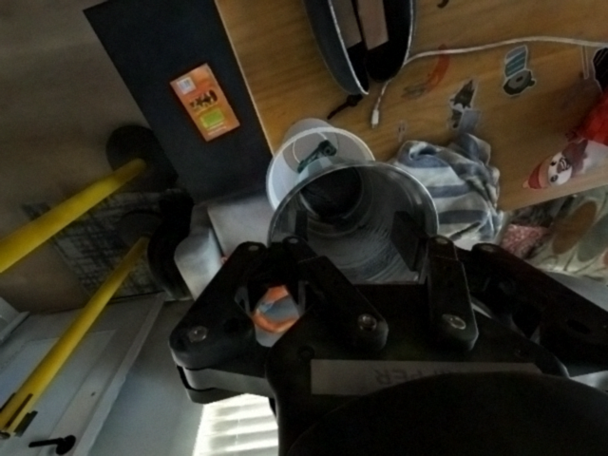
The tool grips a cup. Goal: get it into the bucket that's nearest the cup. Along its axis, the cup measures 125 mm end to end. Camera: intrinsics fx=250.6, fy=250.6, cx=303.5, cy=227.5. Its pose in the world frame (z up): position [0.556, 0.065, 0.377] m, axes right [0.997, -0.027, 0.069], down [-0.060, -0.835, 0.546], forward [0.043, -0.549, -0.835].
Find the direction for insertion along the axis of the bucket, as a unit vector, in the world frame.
[0.00, 0.00, -1.00]

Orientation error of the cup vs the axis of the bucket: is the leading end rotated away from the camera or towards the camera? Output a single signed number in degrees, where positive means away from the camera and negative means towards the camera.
9

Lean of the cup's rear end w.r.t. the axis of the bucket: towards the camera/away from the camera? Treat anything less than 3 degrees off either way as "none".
Towards

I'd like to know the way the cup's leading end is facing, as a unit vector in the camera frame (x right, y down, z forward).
[-0.01, -0.42, 0.91]

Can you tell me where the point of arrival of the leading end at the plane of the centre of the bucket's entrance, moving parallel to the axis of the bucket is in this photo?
x=328, y=186

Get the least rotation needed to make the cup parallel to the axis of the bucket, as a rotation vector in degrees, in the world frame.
[8, 3, 0]

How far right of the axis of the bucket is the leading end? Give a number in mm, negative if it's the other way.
5.8

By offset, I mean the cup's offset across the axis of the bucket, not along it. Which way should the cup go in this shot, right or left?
It should go left.

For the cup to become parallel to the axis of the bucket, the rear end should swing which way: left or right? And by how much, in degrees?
1 degree right

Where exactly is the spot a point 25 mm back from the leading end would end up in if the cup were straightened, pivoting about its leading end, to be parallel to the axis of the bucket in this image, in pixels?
x=332, y=199

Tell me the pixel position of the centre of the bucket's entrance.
x=322, y=187

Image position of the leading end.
x=328, y=188

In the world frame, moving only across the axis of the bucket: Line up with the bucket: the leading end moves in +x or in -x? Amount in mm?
5.9 mm -x
